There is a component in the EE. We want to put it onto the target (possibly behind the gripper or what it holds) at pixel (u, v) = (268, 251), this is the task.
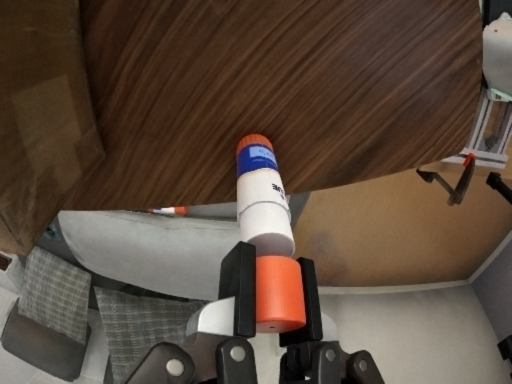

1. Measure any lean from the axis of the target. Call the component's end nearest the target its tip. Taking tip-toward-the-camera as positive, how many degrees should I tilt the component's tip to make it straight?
-11 degrees

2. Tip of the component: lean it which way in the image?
Left

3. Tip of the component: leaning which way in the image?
Right

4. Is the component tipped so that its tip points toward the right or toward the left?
Its tip points toward the right.

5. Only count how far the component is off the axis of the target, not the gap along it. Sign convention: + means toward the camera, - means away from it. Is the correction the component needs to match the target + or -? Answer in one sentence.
The correction is +.

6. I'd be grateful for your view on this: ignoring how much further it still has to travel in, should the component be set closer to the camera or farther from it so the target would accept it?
closer

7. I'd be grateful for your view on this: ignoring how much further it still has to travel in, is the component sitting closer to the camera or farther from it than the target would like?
farther
